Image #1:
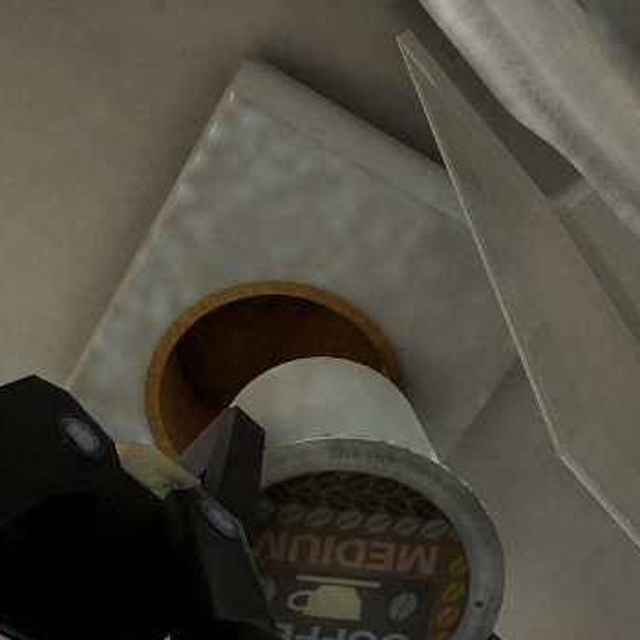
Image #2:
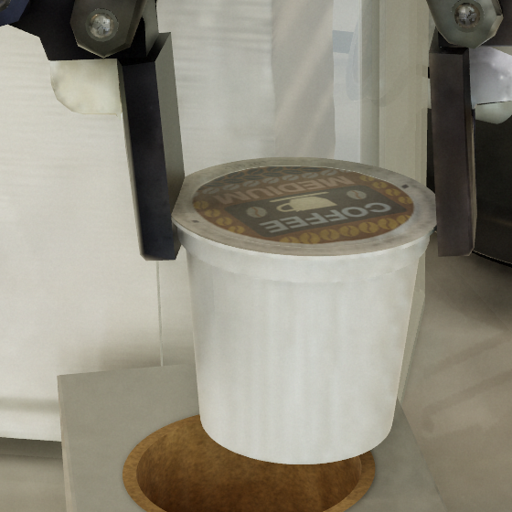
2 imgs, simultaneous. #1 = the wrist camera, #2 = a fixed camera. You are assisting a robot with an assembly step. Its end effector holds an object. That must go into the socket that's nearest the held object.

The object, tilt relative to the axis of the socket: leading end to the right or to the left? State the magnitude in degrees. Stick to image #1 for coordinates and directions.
left, 3.3°

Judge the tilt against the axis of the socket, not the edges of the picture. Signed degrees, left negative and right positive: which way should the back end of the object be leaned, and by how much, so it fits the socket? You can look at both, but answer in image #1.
-3.3°

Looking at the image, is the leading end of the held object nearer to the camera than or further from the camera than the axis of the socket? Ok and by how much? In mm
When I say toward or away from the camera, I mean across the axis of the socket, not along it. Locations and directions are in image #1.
further, 4.1 mm

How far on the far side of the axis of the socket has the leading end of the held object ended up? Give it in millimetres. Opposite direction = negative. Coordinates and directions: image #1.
4.1
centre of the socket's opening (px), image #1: [276, 402]
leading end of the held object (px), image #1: [319, 447]
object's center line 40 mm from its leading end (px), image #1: [333, 572]
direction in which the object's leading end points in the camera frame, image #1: [-0.10, -0.41, 0.91]
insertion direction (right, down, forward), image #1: [-0.04, -0.41, 0.91]
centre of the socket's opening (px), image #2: [249, 468]
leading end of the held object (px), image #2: [296, 421]
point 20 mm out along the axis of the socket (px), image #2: [246, 375]
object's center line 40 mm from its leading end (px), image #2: [303, 226]
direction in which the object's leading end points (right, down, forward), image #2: [-0.05, 0.92, 0.39]
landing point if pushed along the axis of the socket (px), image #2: [296, 463]
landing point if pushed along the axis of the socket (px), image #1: [319, 424]

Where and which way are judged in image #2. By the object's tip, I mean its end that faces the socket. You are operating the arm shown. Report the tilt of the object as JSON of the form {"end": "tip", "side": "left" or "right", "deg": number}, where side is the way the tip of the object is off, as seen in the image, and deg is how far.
{"end": "tip", "side": "left", "deg": 2.6}

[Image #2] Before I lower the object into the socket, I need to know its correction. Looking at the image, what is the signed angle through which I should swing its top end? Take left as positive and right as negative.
2.6°
